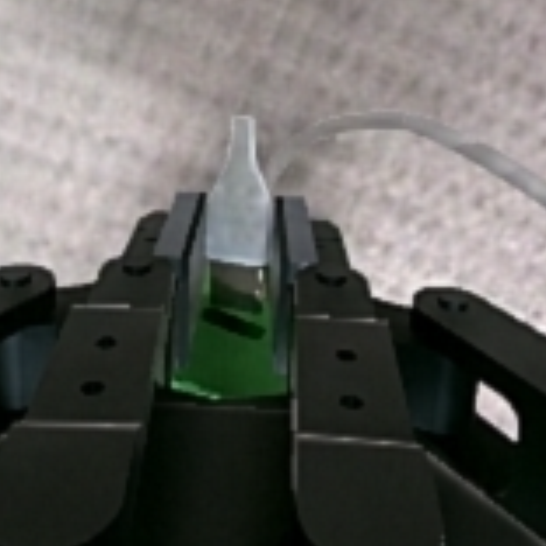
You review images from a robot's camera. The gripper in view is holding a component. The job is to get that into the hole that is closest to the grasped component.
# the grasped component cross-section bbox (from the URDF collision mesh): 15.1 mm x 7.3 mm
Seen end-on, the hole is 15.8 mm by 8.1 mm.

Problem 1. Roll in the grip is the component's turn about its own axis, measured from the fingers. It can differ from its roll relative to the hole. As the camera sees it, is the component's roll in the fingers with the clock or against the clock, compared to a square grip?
with the clock
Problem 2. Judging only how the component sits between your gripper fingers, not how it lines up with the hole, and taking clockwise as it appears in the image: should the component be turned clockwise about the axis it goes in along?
No
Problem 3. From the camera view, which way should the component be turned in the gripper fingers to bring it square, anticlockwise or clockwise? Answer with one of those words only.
anticlockwise
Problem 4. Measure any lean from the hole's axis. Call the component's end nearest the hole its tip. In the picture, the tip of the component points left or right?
right
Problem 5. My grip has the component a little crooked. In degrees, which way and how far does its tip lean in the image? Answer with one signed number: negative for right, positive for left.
-14°
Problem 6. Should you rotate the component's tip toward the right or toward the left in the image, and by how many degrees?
Toward the left, 14°
